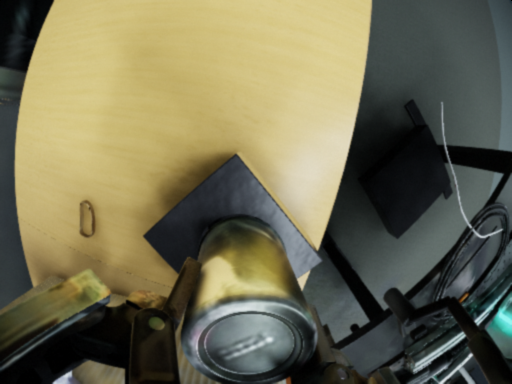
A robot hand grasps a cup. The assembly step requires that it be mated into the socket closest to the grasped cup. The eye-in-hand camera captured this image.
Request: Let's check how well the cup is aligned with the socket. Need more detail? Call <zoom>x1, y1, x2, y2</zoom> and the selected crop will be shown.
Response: <zoom>60, 104, 340, 384</zoom>
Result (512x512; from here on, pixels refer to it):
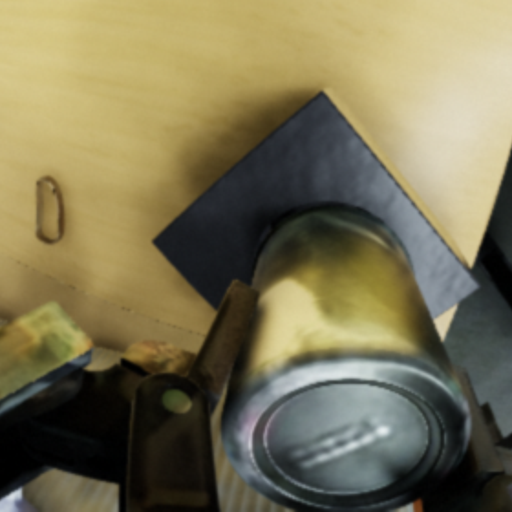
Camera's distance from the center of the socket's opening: 16.8 cm
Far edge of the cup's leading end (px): [326, 355]
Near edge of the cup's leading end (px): [341, 204]
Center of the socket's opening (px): [330, 276]
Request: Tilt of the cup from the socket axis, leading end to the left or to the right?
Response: Left
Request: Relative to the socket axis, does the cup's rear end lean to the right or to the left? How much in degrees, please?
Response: 4 degrees right
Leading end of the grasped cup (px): [333, 285]
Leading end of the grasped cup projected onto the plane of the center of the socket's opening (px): [334, 275]
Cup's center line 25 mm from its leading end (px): [335, 311]
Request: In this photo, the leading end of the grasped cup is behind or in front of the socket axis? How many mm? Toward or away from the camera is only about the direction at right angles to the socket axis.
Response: 0 mm
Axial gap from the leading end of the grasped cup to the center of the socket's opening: 8 mm
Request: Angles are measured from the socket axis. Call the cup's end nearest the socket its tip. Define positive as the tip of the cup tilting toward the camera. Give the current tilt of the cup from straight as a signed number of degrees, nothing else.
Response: -9
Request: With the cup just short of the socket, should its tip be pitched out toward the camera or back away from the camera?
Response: Out toward the camera
